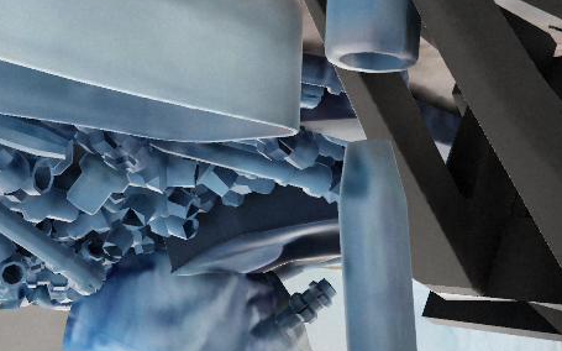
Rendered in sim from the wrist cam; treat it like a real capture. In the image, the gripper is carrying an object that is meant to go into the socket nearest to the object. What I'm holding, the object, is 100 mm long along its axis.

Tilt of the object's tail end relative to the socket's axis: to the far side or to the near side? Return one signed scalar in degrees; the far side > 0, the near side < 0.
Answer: 0
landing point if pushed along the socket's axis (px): (372, 47)
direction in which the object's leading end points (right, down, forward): [-0.07, -1.00, 0.02]
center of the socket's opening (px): (371, 61)
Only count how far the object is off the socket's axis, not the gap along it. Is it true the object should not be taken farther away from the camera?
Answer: No
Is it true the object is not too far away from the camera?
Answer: Yes
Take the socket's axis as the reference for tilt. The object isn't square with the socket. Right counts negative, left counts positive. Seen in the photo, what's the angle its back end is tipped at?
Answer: -7°
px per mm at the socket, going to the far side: 1.7
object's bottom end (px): (368, 142)
